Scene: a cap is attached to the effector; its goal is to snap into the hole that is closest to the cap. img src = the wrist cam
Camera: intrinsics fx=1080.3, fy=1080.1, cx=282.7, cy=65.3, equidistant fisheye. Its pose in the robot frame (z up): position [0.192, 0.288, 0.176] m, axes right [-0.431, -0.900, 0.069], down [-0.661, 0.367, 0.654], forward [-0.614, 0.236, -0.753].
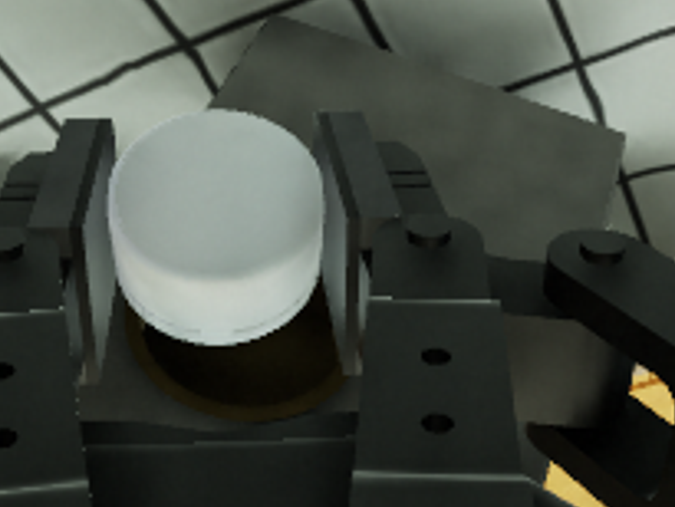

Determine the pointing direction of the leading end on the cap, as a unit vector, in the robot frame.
[-0.89, 0.45, -0.10]
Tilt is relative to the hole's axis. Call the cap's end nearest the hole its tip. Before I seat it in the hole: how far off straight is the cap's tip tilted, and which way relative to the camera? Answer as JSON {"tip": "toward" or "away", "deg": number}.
{"tip": "away", "deg": 7}
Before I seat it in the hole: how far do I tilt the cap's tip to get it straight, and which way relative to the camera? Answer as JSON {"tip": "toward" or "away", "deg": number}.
{"tip": "toward", "deg": 7}
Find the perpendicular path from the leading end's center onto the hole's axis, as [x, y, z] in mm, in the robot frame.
[-2.8, -4.4, 2.1]
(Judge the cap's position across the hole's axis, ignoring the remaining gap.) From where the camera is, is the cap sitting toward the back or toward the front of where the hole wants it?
back
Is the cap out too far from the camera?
Yes
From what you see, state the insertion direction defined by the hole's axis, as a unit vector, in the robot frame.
[-0.84, 0.54, 0.00]
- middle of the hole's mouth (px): x=244, y=318
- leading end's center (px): x=217, y=255
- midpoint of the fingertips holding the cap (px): x=216, y=193
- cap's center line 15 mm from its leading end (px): x=215, y=196
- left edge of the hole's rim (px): x=141, y=303
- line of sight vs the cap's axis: 33°
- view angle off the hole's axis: 36°
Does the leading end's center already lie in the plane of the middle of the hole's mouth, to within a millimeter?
no
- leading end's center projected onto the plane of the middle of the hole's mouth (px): x=211, y=306
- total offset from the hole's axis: 5.6 mm
